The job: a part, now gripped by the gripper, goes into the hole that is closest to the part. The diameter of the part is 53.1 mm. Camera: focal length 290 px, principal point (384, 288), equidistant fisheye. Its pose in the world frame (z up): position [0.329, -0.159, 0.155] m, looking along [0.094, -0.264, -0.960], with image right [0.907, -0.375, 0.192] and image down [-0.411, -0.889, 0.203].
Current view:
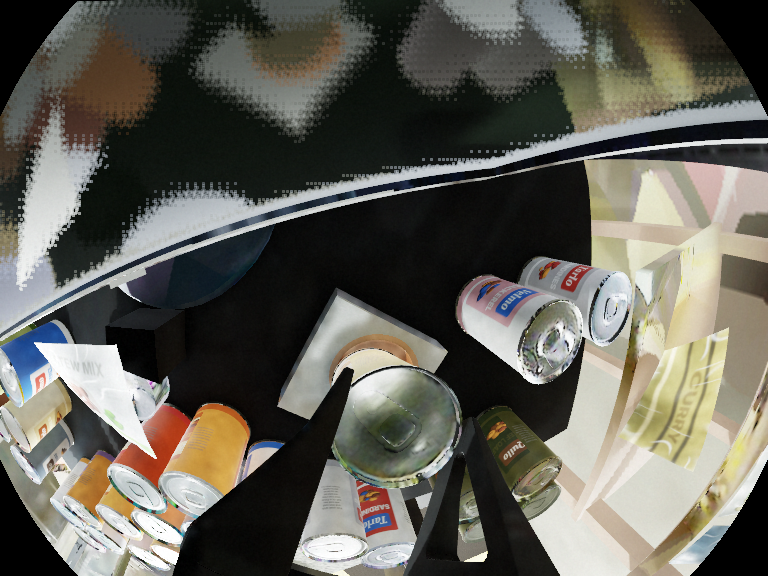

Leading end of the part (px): (370, 386)
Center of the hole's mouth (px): (374, 376)
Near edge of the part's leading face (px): (358, 349)
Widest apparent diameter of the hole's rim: 80 px
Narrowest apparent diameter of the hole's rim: 68 px
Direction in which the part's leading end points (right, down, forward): [-0.17, 0.13, 0.98]
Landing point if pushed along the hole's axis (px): (368, 379)
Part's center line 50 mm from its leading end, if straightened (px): (385, 433)

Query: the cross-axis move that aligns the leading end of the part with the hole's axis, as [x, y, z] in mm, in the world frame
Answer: [4.8, -0.3, 0.0]

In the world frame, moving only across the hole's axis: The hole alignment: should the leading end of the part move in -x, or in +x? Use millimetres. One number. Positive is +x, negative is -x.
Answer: 5

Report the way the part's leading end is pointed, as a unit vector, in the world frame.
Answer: [-0.11, -0.31, -0.95]

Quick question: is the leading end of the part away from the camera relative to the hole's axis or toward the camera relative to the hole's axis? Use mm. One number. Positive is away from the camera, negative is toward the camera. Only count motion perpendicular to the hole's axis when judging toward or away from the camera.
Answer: 0

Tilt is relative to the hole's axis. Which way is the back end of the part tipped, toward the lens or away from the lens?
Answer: Toward the lens

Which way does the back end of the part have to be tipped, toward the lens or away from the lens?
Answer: Away from the lens
